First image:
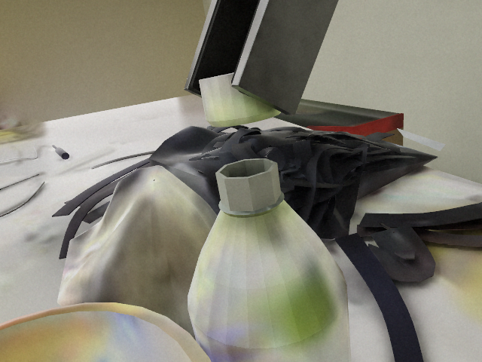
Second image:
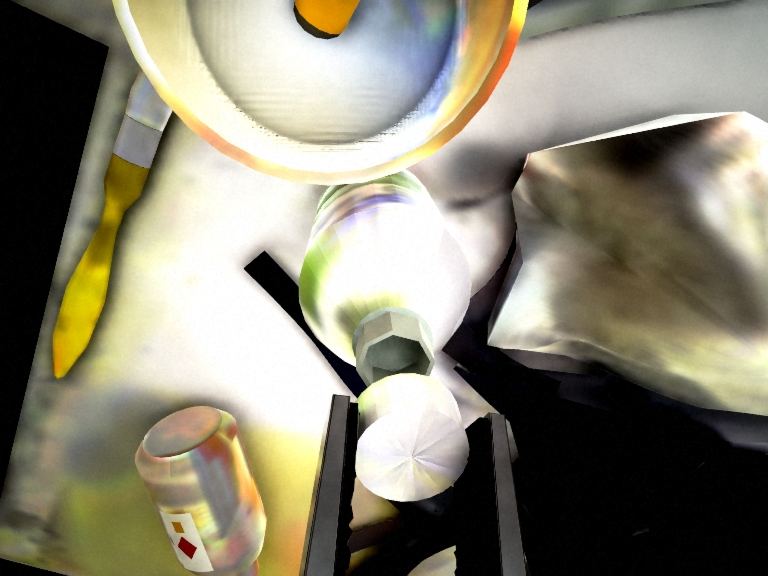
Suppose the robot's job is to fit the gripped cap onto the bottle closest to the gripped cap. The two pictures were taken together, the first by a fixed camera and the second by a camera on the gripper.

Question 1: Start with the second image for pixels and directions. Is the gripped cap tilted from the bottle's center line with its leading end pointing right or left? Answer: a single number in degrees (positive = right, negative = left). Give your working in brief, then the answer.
Leading end at [403, 414]
10 mm back along its center line: [408, 439]
If it were straight, that would be at [406, 439]
The difference has a component of 1.8 px right
At about 4.01 px/mm, that's 1.8 / 4.01 = 0.4 mm
Its tail end leans asin(0.4 / 10) = 2° that way, so its leading end points left
So: -2
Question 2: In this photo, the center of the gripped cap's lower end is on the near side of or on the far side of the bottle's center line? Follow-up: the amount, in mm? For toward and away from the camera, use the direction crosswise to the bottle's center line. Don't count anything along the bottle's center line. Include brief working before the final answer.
The second image: leading end at [403, 414], bottle at [395, 365]
The first image: leading end at [245, 118], bottle at [246, 167]
Let g be the gap along the axis, d the offset away from the second image's camera, and s the offset to the right in the second image
s ≈ 0.5 mm
In the second image it looks 13.2 mm out along the axis: 0.53 g + 0.85 d = 13.2
In the first image it looks 18.0 mm out along the axis: 0.95 g + 0.23 d + 0.21 s = 18.0
Solving: g = 17.8 mm, d = 4.5 mm
So: Far side, 4.5 mm
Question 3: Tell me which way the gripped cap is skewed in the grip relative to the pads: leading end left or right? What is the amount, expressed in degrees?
Left, 1°
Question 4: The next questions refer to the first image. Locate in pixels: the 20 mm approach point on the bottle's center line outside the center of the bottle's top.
[238, 114]
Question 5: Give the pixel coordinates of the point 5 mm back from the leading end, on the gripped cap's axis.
[243, 104]
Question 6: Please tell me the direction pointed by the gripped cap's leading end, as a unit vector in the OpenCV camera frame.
[0.18, 0.93, 0.32]
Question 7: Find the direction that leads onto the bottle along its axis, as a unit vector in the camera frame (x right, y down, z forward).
[0.15, 0.93, 0.35]
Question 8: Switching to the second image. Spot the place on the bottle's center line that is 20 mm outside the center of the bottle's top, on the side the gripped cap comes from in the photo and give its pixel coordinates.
[400, 406]
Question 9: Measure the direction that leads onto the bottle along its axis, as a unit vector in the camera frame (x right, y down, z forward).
[-0.04, -0.39, 0.92]
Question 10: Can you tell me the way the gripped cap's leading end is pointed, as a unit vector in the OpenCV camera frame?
[-0.09, -0.39, 0.92]
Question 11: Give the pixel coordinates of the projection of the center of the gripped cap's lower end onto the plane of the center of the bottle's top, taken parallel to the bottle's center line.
[398, 377]
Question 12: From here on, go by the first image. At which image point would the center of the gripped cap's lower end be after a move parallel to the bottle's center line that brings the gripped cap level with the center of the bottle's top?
[252, 163]
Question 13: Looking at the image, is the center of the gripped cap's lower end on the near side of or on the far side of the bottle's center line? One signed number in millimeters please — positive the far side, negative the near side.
3.6
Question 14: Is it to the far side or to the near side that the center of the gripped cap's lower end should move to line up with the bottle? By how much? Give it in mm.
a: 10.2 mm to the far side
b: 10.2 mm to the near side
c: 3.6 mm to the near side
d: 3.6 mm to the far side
c
